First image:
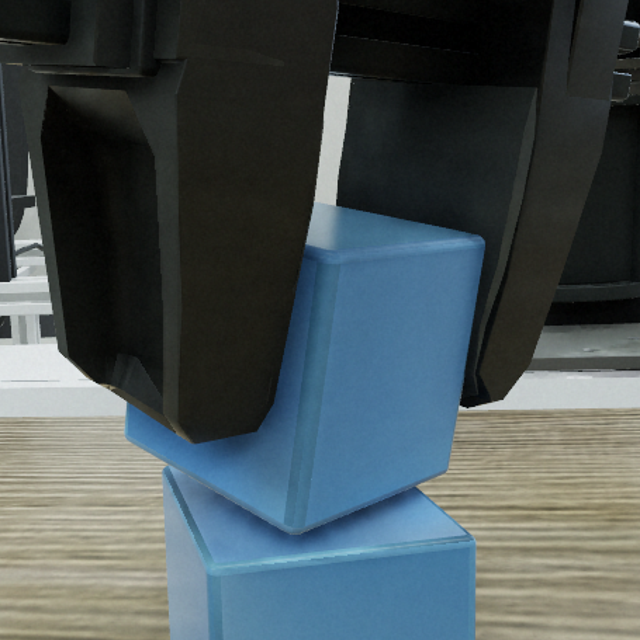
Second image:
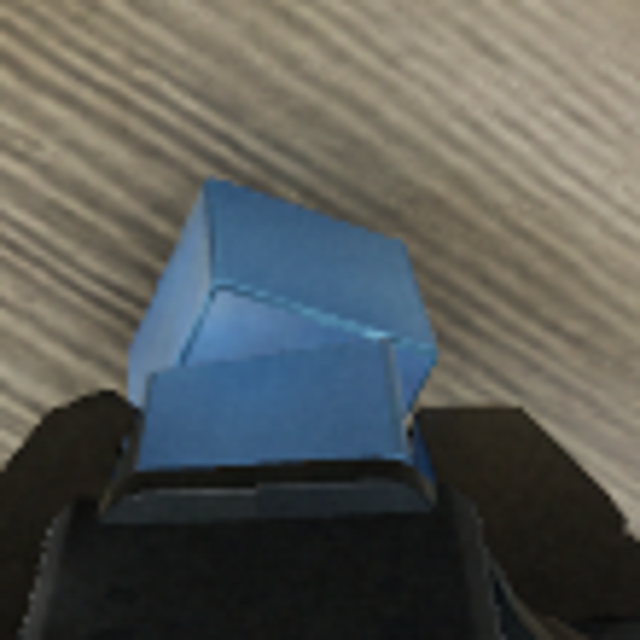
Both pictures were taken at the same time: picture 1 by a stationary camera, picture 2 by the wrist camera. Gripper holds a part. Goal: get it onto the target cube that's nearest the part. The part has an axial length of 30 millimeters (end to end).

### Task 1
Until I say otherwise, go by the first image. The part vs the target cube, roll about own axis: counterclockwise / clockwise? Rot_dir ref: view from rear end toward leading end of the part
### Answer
Counterclockwise

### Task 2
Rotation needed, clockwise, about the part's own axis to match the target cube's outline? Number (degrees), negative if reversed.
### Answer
+32.2
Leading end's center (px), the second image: (286, 456)
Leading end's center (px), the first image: (283, 457)
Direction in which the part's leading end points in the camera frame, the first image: [-0.08, 0.97, 0.23]

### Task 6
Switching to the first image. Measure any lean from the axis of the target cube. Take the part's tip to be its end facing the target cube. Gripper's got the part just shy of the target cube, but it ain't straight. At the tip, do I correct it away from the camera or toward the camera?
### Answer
Toward

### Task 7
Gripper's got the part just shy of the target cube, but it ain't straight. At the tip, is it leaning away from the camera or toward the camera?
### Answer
Away
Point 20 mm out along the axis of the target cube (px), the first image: (297, 335)
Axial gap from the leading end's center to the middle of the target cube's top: 4 mm
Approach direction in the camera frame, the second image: [0.02, -0.39, 0.92]
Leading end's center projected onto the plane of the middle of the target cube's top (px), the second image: (283, 437)

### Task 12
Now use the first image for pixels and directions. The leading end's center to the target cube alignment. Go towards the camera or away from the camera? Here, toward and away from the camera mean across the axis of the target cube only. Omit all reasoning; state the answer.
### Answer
Towards

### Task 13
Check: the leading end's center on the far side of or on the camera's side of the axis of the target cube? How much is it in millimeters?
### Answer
Far side, 2 mm
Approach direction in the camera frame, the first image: [0.05, 0.99, 0.15]
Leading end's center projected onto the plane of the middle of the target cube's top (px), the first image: (284, 489)

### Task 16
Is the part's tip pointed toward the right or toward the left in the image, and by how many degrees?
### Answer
Toward the left, 8.1°
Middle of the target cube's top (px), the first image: (301, 496)
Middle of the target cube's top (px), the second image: (281, 418)
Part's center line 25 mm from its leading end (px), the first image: (308, 259)
